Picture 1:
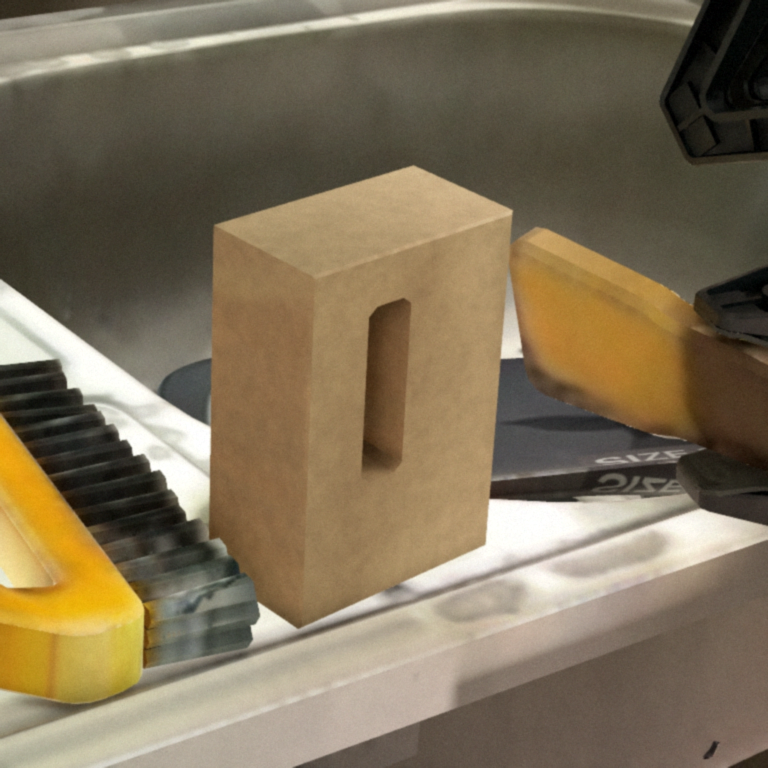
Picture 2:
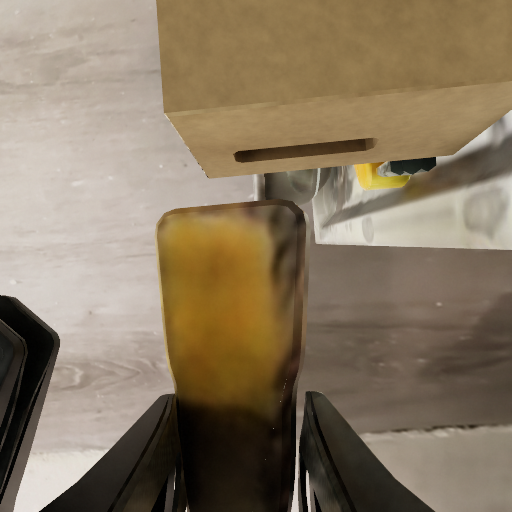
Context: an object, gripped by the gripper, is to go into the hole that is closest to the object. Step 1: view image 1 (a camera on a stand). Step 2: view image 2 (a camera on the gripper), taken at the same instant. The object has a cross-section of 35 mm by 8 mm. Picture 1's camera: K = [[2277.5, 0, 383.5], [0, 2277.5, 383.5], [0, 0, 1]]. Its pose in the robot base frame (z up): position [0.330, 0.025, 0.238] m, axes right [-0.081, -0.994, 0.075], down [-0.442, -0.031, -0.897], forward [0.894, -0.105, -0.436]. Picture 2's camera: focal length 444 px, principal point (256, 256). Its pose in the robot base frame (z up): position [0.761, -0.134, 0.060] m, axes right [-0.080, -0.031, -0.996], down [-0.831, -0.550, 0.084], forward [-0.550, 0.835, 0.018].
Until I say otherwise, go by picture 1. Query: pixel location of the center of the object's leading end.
(525, 304)
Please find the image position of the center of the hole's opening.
(385, 391)
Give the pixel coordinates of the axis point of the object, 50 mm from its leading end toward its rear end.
(732, 394)
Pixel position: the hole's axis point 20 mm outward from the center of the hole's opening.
(458, 431)
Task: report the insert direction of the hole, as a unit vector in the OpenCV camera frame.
[-0.67, -0.37, 0.64]
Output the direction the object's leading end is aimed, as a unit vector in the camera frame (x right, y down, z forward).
[-0.67, -0.33, 0.66]
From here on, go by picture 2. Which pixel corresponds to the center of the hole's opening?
(304, 150)
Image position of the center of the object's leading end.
(228, 205)
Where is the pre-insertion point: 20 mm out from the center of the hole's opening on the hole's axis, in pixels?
(311, 225)
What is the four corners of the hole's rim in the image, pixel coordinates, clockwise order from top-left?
(232, 151), (380, 136), (372, 150), (236, 163)
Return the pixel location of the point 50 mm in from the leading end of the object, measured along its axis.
(237, 436)
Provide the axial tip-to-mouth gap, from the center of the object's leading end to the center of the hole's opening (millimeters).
16.5 mm
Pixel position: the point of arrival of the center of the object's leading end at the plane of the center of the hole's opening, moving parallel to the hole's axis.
(223, 133)
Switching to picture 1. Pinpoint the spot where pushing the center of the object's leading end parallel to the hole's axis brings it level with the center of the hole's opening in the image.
(464, 274)
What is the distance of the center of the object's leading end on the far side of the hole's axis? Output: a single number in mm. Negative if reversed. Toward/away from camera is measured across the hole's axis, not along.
4.8
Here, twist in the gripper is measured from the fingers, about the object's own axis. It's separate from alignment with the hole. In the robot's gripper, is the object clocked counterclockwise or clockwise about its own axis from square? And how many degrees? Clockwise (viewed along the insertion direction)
Counterclockwise, 18.0°
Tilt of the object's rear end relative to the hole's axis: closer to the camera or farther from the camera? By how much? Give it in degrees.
Closer, 1.2°
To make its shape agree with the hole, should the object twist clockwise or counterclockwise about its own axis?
Clockwise
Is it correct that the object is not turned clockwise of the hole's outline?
Yes
